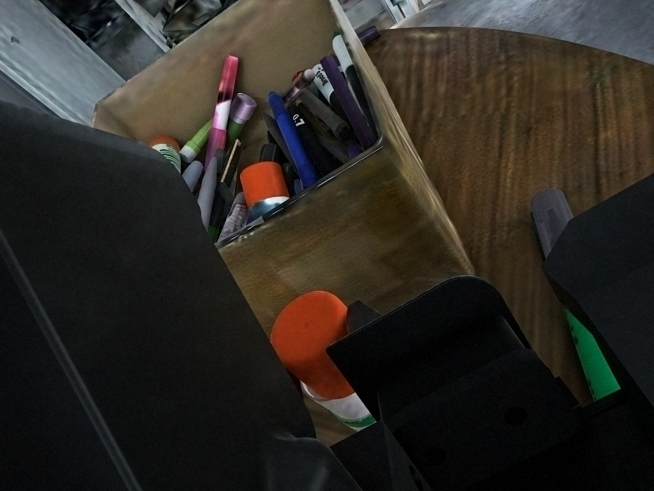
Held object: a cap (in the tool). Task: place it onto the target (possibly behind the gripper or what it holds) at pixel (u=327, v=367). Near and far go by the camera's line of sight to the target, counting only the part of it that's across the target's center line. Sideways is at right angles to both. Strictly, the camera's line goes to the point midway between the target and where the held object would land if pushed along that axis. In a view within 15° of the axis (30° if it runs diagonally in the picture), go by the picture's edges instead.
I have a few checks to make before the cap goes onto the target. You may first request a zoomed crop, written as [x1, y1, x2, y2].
[260, 240, 430, 410]
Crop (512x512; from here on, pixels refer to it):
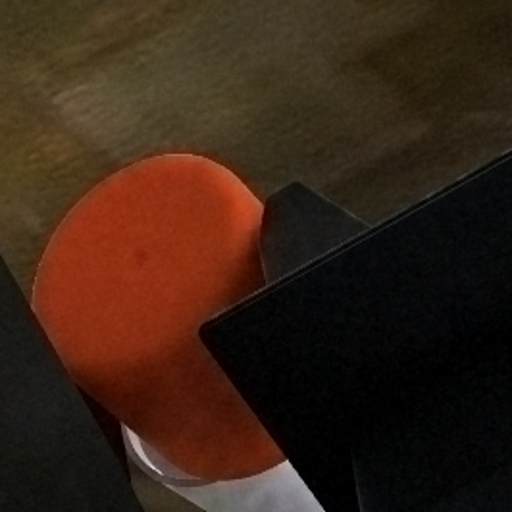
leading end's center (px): (247,365)
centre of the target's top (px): (204,384)
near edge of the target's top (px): (274,436)
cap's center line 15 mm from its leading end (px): (176,298)
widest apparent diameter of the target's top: 211 px
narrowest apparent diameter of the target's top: 164 px
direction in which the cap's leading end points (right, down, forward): [0.49, 0.59, 0.64]
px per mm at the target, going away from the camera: 7.2
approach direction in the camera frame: [0.51, 0.52, 0.68]
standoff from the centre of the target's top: 3.2 mm
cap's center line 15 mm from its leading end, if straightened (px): (174,310)
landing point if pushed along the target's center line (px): (261,376)
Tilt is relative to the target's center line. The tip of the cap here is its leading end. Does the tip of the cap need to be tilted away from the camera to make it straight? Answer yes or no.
yes
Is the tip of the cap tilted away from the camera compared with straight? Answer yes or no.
no
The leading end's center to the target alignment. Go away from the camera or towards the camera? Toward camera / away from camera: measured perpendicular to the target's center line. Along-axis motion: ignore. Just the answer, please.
away
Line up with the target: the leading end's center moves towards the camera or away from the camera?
away
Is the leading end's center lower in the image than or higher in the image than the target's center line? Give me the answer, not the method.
higher
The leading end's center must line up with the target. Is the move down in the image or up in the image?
down
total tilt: 5 degrees
